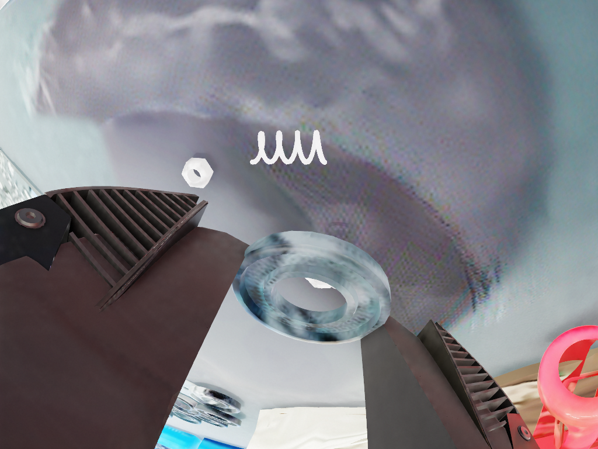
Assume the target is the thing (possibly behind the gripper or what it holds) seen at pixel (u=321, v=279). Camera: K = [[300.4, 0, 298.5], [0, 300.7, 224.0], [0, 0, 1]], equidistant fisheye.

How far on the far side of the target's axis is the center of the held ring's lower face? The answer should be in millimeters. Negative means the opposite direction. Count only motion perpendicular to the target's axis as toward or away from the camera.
0
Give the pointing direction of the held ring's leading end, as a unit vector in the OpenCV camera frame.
[0.22, -0.63, 0.74]
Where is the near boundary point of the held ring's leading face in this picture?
(322, 233)
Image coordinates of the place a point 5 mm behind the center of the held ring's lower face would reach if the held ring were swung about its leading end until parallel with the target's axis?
(309, 302)
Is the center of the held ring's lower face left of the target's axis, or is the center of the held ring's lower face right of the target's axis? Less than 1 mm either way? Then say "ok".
Left
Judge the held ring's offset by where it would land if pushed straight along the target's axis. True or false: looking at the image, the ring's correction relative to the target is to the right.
True
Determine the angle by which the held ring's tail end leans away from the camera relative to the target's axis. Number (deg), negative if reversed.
+5
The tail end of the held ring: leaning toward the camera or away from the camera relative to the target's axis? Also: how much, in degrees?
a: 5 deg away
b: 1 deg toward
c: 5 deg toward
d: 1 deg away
a
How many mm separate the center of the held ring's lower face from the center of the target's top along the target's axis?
5 mm
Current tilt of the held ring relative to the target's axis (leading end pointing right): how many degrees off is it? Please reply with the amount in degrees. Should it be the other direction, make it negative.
+1
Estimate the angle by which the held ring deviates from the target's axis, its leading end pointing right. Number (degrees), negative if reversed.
+1
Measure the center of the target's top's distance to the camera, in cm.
9.6 cm
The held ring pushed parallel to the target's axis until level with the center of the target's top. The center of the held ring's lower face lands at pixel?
(314, 277)
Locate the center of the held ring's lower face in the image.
(311, 289)
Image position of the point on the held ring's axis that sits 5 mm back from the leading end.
(308, 302)
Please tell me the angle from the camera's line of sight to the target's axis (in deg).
46
